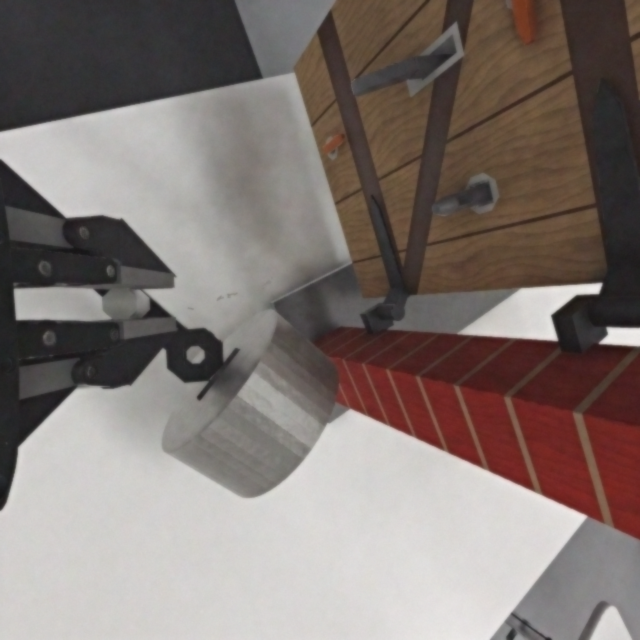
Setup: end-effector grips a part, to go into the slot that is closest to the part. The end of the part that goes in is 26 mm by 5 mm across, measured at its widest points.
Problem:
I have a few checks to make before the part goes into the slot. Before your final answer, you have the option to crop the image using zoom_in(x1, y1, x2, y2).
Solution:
zoom_in(60, 240, 280, 460)
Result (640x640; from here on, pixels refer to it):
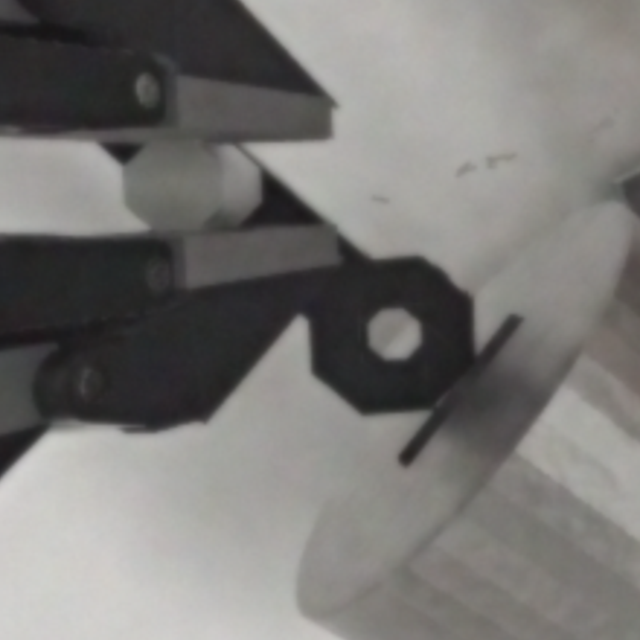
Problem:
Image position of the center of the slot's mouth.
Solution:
(460, 388)
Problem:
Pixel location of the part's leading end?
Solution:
(453, 384)
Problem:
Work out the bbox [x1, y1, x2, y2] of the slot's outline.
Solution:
[396, 313, 525, 470]
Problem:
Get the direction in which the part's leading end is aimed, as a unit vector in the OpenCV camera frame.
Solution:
[0.71, 0.68, 0.18]
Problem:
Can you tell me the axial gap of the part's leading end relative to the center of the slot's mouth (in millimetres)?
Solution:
1.9 mm
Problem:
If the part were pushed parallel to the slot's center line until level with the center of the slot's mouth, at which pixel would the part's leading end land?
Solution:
(462, 390)
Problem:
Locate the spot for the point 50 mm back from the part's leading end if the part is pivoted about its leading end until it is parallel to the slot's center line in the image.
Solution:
(194, 195)
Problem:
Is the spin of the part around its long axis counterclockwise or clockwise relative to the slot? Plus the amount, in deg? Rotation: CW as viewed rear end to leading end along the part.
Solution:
clockwise, 10.7°
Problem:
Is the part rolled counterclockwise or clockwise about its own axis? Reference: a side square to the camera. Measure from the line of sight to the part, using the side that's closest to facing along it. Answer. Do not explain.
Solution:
clockwise
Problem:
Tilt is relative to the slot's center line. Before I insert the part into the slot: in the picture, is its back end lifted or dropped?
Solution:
Lifted
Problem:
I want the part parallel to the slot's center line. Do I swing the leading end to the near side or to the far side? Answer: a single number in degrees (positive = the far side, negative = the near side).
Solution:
9.6
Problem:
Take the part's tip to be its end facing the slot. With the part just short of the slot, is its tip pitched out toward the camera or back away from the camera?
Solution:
Out toward the camera
